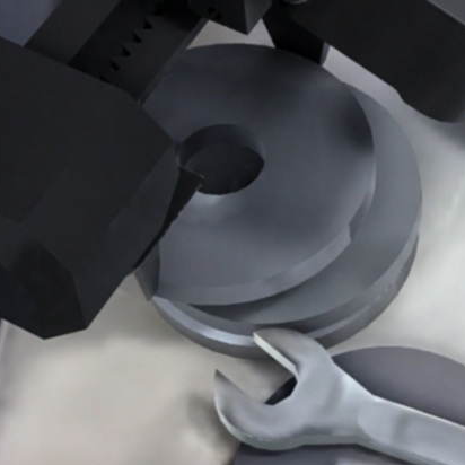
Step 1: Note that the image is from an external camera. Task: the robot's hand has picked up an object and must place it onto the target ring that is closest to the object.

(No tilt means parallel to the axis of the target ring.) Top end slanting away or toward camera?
away
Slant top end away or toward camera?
toward
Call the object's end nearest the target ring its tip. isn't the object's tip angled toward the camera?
yes
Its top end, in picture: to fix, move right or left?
left
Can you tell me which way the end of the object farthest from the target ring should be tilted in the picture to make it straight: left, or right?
Left
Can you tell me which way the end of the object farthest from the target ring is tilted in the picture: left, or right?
Right
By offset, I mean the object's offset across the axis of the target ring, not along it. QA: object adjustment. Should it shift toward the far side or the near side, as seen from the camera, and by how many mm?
Far side, 1.6 mm
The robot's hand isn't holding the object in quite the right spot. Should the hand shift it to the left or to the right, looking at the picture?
It should shift it to the right.
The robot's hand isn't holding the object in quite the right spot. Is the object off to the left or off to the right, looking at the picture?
It's off to the left.
